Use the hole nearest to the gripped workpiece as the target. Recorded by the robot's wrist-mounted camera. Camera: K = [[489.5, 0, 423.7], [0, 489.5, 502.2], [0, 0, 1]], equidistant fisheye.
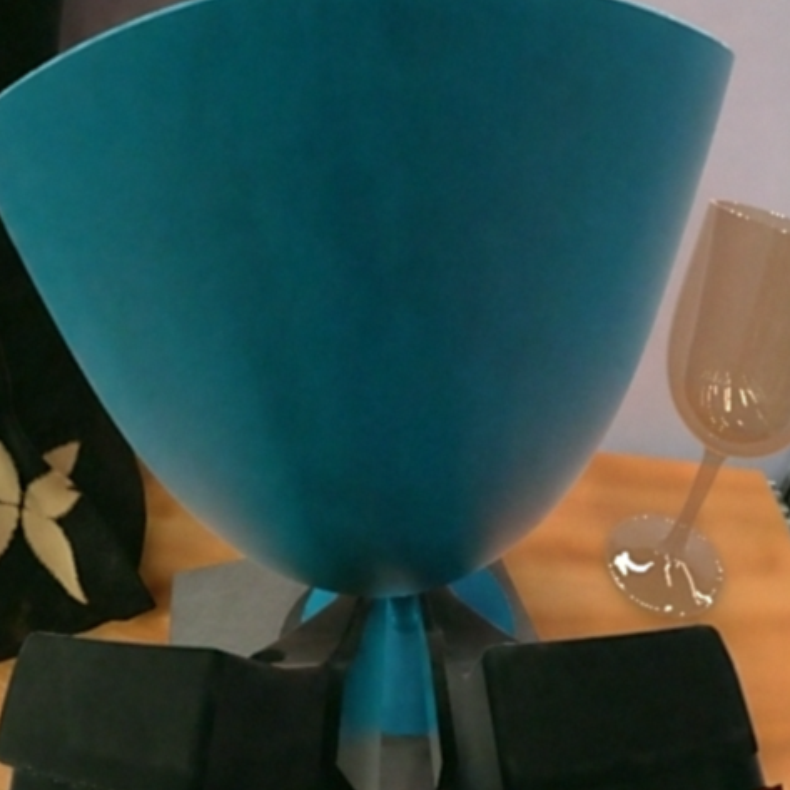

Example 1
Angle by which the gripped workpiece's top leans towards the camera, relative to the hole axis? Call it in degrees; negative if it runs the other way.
8.7

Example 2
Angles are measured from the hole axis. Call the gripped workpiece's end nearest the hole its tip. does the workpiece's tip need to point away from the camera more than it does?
no

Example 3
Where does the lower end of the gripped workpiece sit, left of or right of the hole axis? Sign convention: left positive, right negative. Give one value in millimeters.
-9.1

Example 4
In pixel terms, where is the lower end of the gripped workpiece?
(406, 630)

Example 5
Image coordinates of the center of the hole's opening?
(382, 642)

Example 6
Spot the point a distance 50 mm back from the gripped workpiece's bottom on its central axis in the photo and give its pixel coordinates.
(397, 560)

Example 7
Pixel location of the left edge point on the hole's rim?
(276, 656)

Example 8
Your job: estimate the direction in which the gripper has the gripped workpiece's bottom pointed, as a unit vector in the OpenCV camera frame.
[0.02, 0.60, 0.80]

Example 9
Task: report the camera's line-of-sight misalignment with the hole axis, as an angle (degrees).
29.9°

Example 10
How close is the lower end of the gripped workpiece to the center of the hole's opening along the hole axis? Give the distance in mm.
7.2 mm

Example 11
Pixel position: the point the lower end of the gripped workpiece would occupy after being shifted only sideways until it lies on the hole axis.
(380, 632)
